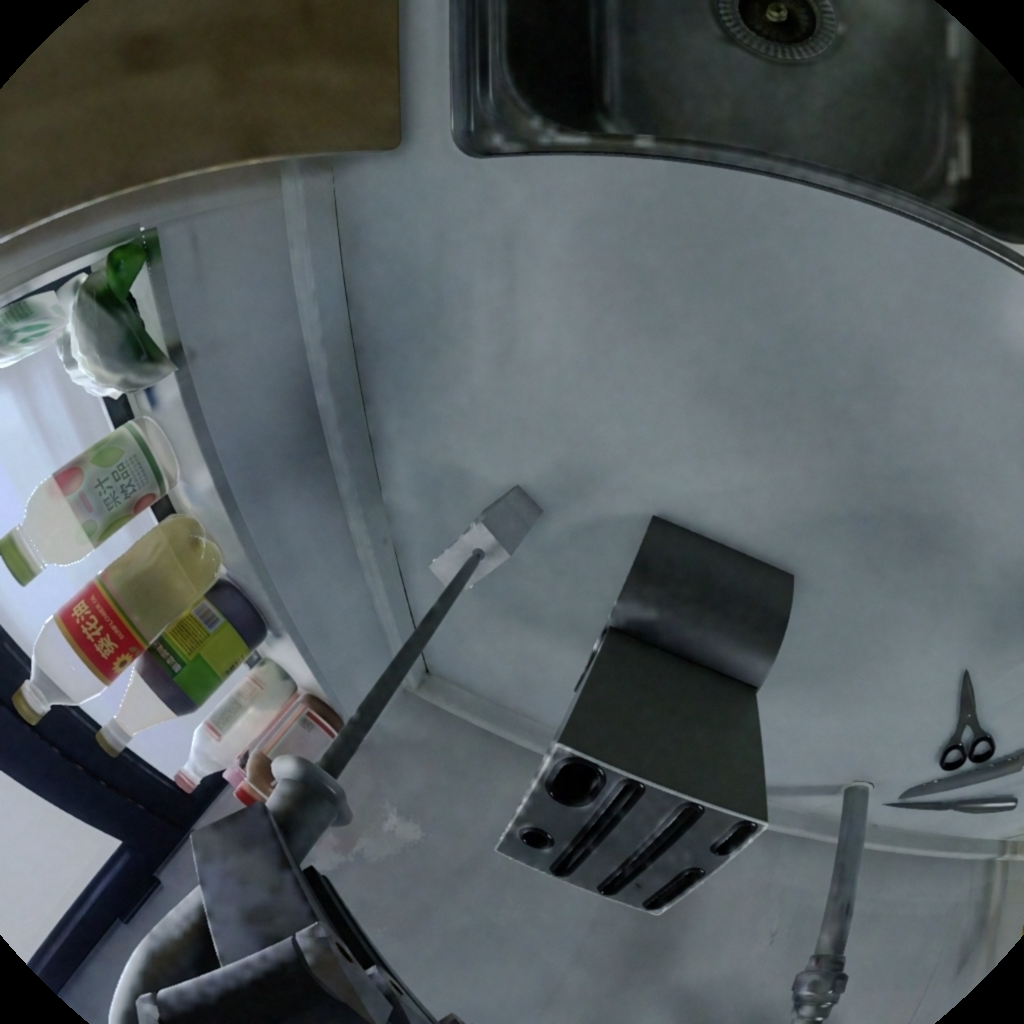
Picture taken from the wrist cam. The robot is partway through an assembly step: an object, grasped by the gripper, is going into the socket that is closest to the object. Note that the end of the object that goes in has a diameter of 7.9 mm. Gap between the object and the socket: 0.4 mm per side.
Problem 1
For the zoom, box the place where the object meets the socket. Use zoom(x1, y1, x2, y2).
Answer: zoom(410, 520, 510, 620)
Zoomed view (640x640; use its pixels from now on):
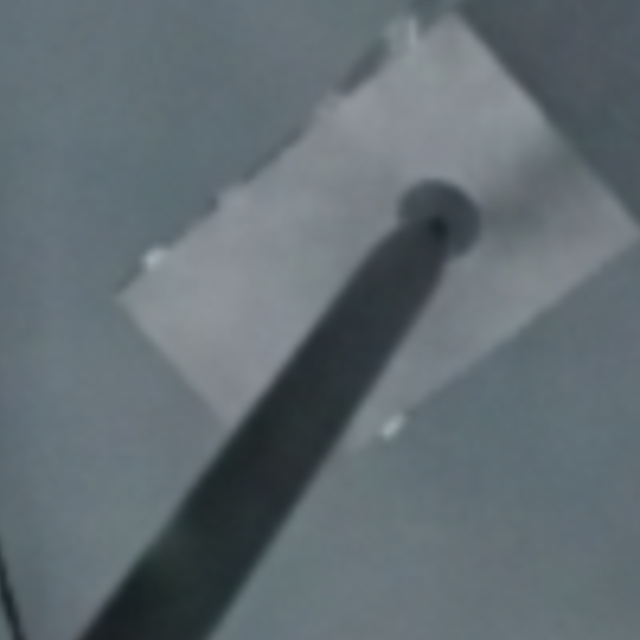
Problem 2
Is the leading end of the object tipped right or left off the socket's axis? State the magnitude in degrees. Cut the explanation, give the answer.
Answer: left, 3 deg
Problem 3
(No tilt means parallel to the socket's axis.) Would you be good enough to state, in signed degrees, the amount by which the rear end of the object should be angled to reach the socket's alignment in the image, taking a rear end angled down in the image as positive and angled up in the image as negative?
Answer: -2°
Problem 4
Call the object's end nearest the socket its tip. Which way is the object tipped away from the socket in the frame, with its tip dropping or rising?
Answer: rising
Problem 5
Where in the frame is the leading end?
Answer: (435, 224)
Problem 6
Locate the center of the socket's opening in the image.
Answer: (438, 220)
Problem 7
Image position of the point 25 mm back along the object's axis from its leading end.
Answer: (358, 334)
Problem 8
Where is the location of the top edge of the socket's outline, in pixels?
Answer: (437, 178)
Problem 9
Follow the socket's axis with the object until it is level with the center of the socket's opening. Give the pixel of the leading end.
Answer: (440, 219)
